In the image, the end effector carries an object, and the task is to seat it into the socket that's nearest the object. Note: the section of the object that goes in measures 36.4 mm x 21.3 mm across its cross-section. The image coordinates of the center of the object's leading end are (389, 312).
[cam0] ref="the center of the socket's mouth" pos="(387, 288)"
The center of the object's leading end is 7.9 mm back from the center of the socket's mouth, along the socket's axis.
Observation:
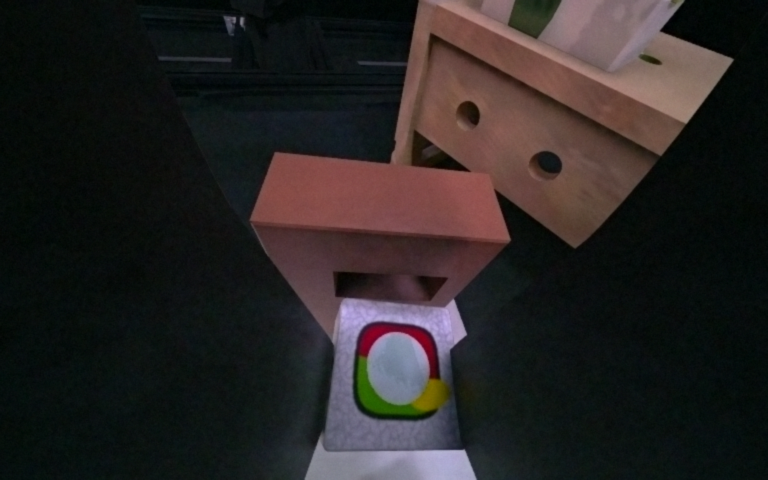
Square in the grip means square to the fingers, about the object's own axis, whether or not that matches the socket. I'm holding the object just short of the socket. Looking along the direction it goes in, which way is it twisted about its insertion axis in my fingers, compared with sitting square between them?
Clockwise
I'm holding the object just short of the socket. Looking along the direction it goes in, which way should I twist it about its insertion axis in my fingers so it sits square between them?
Counterclockwise
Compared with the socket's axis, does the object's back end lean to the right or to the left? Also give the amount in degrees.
left, 0.5°
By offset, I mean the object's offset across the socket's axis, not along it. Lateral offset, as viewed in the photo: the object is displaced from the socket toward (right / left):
Right
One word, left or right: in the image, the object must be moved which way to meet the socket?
left
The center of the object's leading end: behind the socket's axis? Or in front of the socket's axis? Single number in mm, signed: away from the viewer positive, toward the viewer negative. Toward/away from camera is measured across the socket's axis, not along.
+3
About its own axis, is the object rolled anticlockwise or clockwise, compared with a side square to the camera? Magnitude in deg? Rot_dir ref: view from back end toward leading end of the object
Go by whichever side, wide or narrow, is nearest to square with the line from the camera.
clockwise, 15.5°
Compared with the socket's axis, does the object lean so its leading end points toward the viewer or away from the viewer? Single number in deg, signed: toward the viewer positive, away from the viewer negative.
-0.8
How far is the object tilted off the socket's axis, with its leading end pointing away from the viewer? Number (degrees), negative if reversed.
+0.8
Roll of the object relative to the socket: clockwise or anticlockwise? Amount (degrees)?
clockwise, 7.1°
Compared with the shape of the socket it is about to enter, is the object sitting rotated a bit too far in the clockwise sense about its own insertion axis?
Yes
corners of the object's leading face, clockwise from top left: (342, 296), (449, 307), (425, 325), (335, 317)
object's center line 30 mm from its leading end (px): (389, 415)
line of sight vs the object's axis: 71.6°
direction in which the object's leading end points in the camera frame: [0.01, -0.83, 0.56]
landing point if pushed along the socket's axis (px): (389, 291)
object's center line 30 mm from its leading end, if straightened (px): (390, 415)
